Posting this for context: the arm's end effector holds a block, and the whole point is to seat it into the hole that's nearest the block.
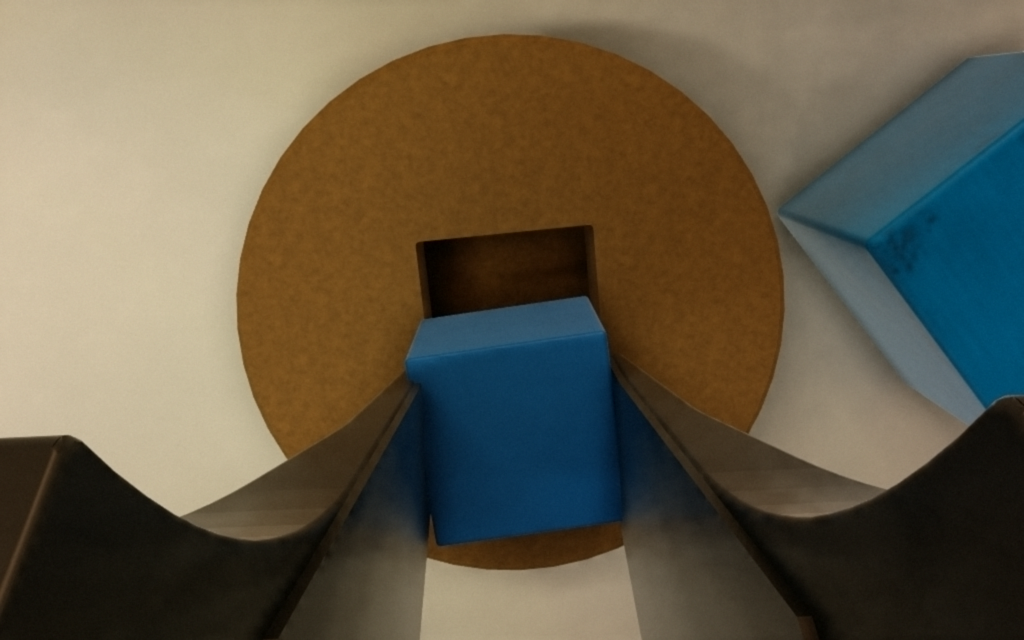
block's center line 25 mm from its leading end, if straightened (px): [521, 436]
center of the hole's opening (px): [512, 320]
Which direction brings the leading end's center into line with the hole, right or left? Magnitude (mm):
left, 0.6 mm
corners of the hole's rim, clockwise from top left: [415, 242], [593, 224], [606, 395], [435, 412]
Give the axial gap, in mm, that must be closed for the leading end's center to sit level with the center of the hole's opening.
Unclear when looking along the axis: probably 0 to 3 mm. A side view would settle it.
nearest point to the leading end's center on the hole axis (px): [512, 321]
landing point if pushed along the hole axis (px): [515, 387]
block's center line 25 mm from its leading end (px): [518, 434]
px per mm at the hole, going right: 5.8
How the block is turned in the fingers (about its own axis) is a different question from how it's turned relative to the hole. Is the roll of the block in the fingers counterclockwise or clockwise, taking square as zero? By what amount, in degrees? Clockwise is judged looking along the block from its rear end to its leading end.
counterclockwise, 5.7°
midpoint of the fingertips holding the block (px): [510, 377]
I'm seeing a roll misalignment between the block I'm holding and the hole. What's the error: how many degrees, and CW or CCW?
2.7° CCW
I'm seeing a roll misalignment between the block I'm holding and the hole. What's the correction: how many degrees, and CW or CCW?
2.7° CW
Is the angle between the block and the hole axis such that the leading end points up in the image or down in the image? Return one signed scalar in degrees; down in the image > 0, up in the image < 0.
0.9
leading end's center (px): [515, 388]
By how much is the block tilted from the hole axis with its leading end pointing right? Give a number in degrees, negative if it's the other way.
0.7
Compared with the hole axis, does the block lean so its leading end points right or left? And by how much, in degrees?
right, 0.7°
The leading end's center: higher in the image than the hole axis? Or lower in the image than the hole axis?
lower
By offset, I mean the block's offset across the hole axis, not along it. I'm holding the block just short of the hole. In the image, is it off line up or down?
down
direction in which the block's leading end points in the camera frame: [-0.01, -0.21, 0.98]
